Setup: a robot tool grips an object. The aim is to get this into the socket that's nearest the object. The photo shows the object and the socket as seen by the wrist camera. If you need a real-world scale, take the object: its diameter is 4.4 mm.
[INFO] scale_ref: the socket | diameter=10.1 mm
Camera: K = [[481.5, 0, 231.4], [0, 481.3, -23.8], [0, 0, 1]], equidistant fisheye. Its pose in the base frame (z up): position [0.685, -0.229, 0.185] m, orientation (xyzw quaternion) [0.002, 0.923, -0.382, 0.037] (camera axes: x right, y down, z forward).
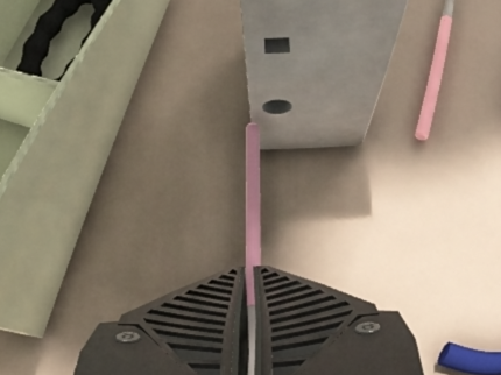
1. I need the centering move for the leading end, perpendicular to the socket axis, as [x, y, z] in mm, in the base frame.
[-8.5, 0.0, 8.0]
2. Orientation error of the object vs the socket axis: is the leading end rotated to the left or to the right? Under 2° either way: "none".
none
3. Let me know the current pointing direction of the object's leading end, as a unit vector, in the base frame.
[0.01, -1.00, 0.01]
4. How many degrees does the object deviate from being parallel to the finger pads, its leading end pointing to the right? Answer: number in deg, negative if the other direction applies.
+2.5
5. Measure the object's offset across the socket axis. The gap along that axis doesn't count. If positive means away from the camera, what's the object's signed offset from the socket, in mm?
+8.1 mm
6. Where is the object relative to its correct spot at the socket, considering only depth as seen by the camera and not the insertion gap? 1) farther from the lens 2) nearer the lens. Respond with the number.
1
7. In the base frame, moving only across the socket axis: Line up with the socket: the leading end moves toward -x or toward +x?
-x
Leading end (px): [252, 124]
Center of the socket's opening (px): [277, 107]
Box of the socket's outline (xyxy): [262, 99, 292, 114]
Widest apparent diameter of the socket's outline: 30 px
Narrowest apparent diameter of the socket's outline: 15 px
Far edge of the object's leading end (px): [252, 127]
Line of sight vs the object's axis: 63.5°
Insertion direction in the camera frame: [0.03, -0.71, 0.71]
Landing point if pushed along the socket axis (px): [252, 118]
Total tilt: 1.0°
